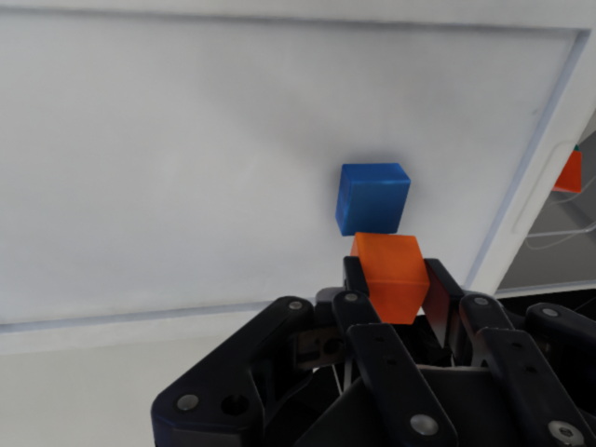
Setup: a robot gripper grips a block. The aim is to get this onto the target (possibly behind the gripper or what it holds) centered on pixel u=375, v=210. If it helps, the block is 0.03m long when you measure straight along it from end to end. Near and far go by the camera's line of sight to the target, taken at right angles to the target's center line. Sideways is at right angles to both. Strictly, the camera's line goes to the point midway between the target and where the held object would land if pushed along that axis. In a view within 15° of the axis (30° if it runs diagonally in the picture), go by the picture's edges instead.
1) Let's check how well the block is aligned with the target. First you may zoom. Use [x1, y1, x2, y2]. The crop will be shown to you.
[270, 150, 470, 350]
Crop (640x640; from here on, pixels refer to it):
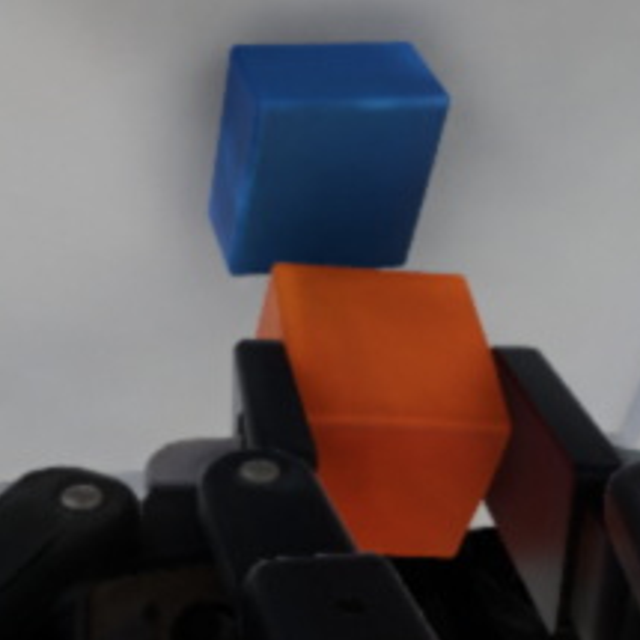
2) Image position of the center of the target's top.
x=338, y=192
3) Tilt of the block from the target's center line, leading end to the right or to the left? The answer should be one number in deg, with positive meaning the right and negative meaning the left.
9
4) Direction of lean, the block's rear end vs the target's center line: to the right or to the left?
Left
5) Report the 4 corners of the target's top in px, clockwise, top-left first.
x=259, y=102, x=457, y=96, x=407, y=270, x=228, y=281
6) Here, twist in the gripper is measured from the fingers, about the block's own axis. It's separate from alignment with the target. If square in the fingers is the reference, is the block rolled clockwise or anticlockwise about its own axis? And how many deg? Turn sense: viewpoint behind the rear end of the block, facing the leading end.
Clockwise, 5°
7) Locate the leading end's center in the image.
x=347, y=335
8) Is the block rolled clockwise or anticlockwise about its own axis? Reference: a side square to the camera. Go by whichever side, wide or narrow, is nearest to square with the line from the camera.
Clockwise
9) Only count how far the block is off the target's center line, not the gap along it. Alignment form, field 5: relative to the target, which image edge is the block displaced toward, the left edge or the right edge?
Left edge
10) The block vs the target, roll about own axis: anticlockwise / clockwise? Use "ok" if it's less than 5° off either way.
ok
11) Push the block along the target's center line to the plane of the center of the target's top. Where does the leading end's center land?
x=325, y=289
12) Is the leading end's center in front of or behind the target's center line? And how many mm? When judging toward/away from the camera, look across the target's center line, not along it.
Behind, 17.6 mm
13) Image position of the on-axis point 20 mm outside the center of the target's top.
x=384, y=277
